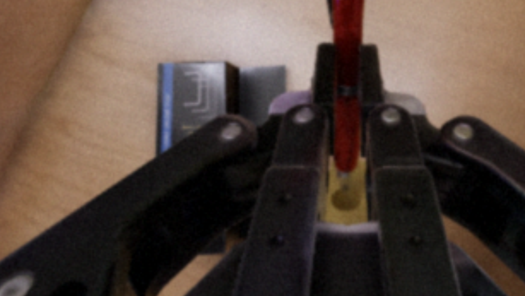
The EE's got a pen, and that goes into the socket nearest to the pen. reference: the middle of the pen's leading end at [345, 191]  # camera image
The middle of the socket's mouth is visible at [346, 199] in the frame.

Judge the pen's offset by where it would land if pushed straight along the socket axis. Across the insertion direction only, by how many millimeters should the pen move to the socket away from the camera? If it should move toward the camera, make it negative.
-3.4 mm

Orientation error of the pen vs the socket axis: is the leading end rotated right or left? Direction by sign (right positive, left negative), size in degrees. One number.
1

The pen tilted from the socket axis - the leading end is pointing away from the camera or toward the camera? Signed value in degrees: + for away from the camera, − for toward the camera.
-1

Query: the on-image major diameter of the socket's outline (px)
31

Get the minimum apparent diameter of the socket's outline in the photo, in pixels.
23

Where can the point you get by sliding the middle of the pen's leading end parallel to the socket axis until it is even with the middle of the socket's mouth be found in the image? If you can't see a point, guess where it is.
[345, 193]
